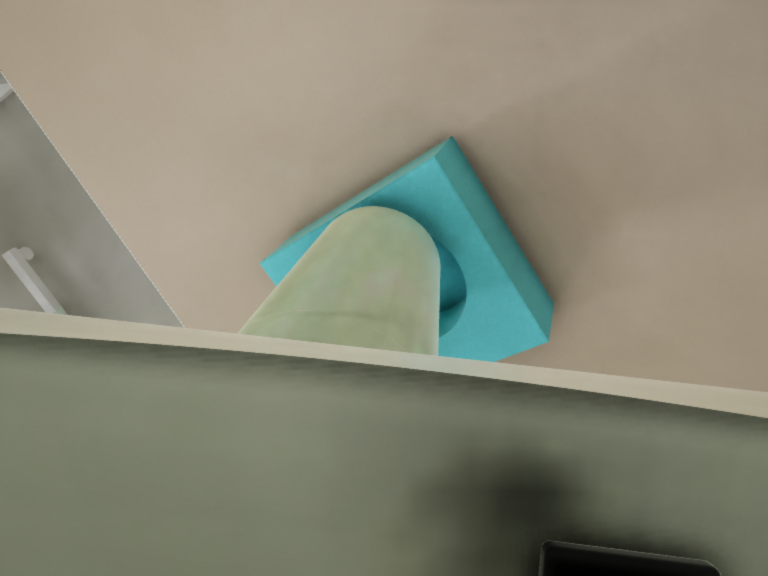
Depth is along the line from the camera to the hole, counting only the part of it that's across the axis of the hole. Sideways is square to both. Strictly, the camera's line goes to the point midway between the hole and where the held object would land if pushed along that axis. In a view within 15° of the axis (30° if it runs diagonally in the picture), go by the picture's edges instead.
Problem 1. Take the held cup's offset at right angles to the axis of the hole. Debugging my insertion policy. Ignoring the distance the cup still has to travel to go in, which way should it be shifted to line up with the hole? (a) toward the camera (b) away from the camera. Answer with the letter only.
b

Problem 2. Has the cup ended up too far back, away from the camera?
No

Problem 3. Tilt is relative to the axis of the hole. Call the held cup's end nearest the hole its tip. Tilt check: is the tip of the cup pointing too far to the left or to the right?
left

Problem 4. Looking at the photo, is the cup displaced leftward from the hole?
Yes

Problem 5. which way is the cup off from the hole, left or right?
left
